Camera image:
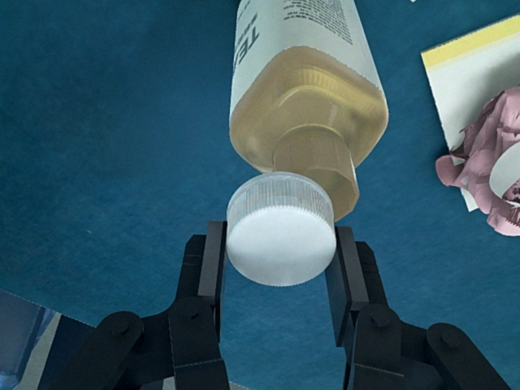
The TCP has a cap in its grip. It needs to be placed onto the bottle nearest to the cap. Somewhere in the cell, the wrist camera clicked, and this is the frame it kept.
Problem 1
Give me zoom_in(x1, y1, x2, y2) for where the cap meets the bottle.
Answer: zoom_in(150, 80, 460, 390)
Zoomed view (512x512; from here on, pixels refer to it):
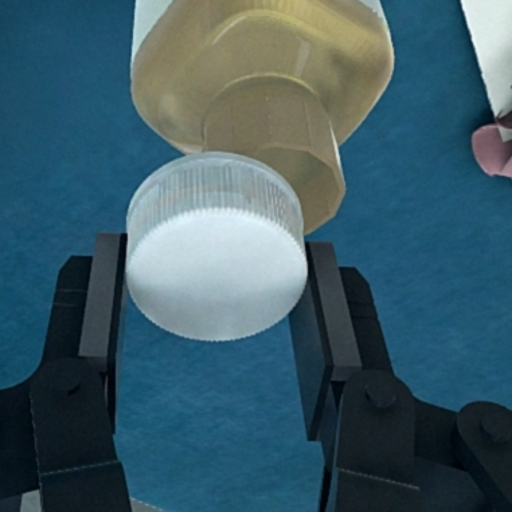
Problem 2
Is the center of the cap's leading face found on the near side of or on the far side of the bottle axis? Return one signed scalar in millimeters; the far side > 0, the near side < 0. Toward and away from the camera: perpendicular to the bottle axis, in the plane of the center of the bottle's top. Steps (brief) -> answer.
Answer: Leading end at (214, 223), bottle at (273, 195)
Gap along the axis ≈ 9.5 mm
Pushed straight on, it lands at (212, 192)
Its miss has a component of 7.3 px to the near side
Scale that way ≈ 3.1 px/mm
Offset = 7.3 / 3.1 = 2.4 mm
Answer: -2.4
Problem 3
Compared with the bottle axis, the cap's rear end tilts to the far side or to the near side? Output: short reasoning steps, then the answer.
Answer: If it were straight, the cap would be seen about 47° from end-on
It's seen about 39° from end-on
Its rear end leans 47 - 39 = 8° to the near side, so its leading end points to the far side
Answer: near side
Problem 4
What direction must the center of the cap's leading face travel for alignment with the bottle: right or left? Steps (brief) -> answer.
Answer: Leading end at (214, 223), bottle at (273, 195)
Gap along the axis ≈ 9.5 mm
Pushed straight on, it lands at (212, 192)
Its miss has a component of 60.5 px left
Scale that way ≈ 4.44 px/mm
Offset = 60.5 / 4.44 = 13.6 mm
Answer: right
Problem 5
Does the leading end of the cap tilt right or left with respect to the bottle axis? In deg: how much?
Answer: 1° left
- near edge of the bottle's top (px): (271, 142)
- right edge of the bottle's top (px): (345, 190)
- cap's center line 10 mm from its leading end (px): (215, 253)
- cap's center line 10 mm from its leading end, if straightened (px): (215, 258)
